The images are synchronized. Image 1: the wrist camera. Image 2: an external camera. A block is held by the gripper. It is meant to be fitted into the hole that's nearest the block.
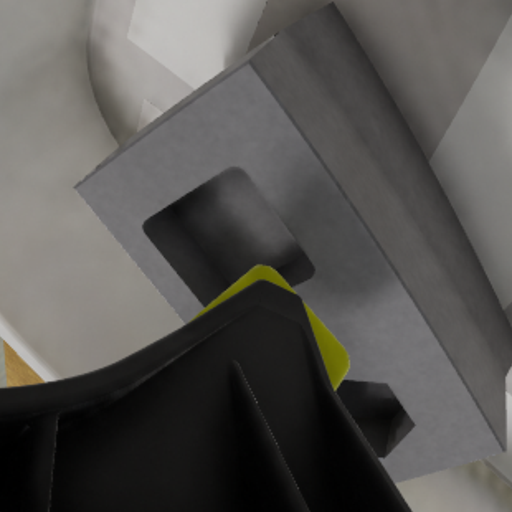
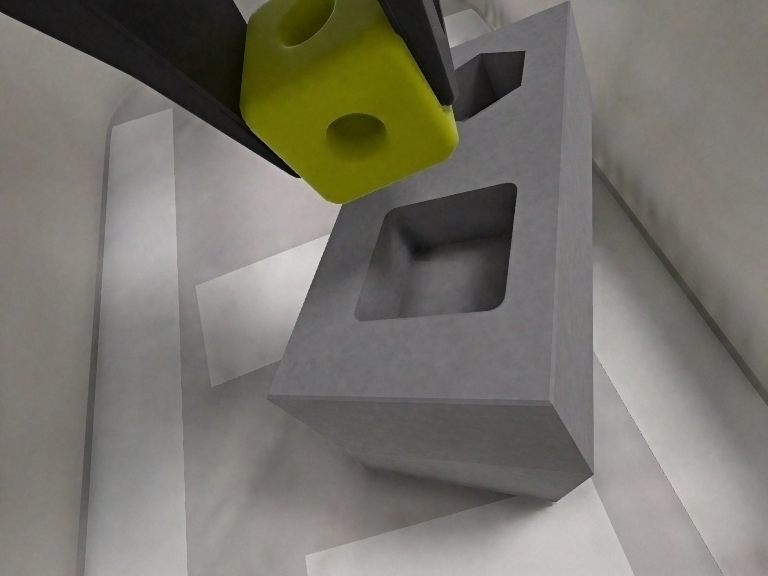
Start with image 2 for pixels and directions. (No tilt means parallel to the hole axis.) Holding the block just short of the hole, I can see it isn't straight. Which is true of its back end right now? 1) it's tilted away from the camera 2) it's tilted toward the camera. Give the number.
2
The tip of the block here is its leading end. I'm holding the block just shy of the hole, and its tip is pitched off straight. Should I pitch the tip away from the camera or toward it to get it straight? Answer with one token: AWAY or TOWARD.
TOWARD
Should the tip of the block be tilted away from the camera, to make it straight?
No
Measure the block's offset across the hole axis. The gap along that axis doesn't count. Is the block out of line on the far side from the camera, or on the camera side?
On the far side from the camera, 20.9 mm.
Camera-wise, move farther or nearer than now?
Nearer
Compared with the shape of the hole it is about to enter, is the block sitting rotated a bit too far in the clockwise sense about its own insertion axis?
No
